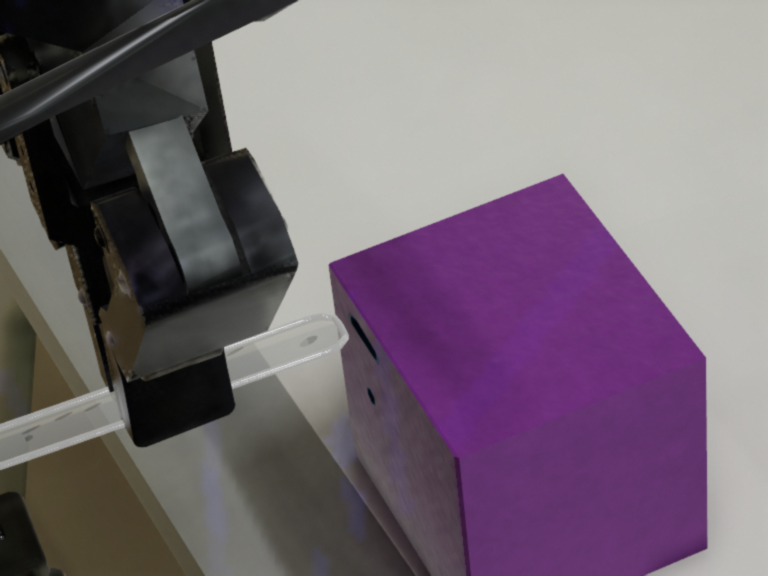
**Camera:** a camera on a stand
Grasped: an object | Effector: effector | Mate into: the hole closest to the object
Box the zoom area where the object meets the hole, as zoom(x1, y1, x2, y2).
zoom(220, 230, 400, 410)
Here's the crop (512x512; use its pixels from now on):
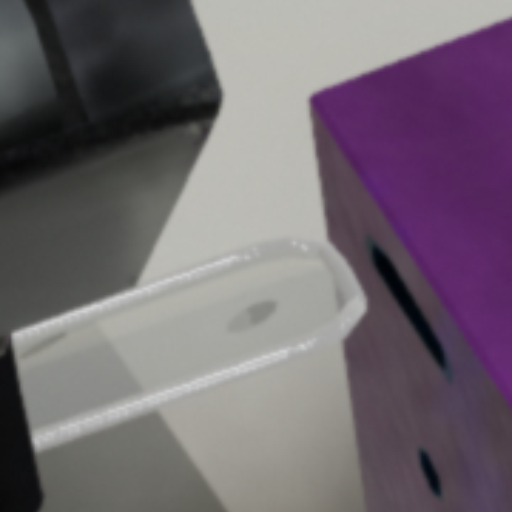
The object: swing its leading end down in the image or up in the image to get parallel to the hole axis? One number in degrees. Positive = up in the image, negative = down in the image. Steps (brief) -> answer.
Leading end at [349, 270]
10 mm back along its center line: [216, 319]
If it were straight, that would be at [217, 322]
The difference has a component of 2.7 px up in the image
At about 14.59 px/mm, that's 2.7 / 14.59 = 0.2 mm
Its rear end leans asin(0.2 / 10) = 1° that way, so its leading end points down in the image
Answer: 1
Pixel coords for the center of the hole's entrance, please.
[407, 302]
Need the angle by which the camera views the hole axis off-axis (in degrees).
77
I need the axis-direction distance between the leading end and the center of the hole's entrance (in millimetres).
2.8
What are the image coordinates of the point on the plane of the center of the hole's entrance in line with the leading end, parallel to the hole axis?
[386, 256]
